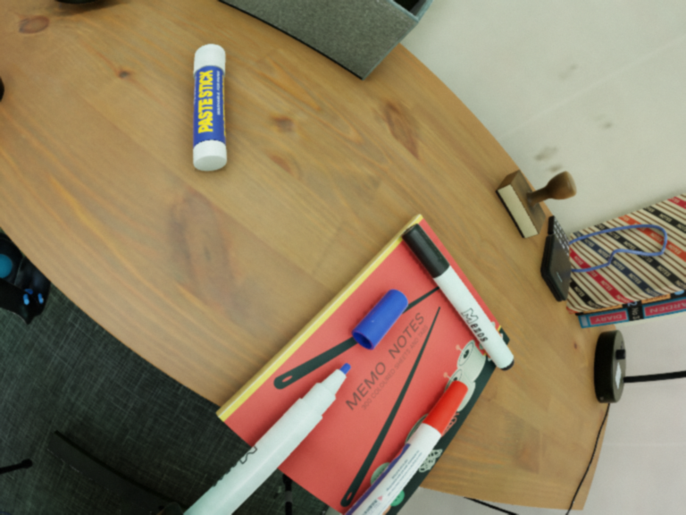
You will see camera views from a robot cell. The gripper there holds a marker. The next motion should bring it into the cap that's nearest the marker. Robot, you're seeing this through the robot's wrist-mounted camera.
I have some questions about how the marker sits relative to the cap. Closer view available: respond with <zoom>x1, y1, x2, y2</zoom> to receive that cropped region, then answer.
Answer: <zoom>300, 310, 400, 410</zoom>
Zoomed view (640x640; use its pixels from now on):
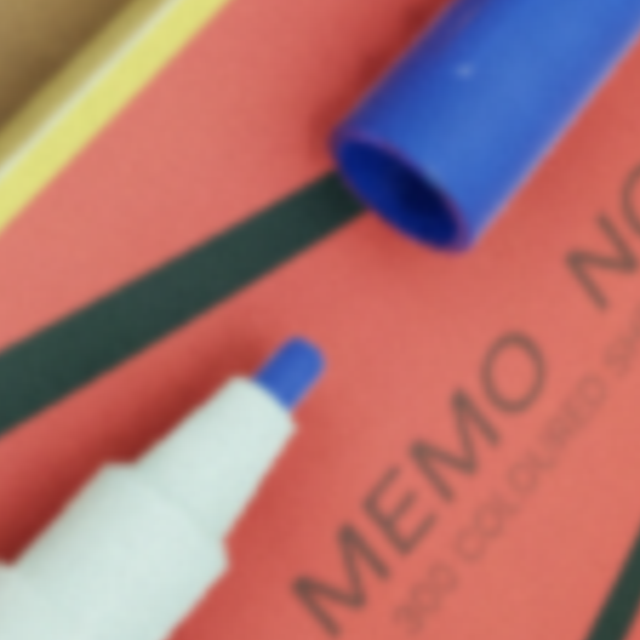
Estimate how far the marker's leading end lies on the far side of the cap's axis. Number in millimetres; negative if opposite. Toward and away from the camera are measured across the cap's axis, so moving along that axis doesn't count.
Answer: -2
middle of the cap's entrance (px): x=398, y=192
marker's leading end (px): x=311, y=348
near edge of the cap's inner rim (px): x=416, y=170
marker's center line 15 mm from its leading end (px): x=189, y=489
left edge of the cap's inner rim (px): x=341, y=144
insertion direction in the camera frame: [0.63, -0.59, 0.50]
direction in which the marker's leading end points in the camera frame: [0.62, -0.59, 0.51]
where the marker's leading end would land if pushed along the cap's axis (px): x=431, y=210
